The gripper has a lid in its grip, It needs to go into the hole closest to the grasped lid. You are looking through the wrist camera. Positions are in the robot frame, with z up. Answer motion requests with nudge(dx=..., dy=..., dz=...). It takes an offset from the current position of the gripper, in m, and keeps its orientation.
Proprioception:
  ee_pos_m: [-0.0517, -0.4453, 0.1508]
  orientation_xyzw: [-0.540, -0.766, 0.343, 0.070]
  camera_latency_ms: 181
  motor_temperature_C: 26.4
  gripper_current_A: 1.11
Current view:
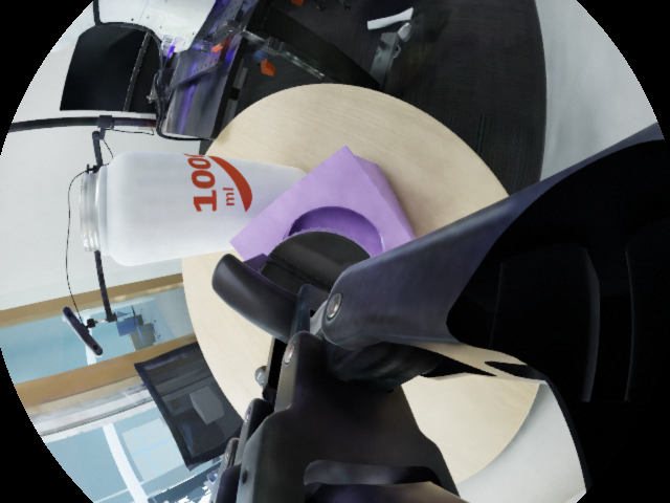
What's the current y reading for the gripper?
-0.4453
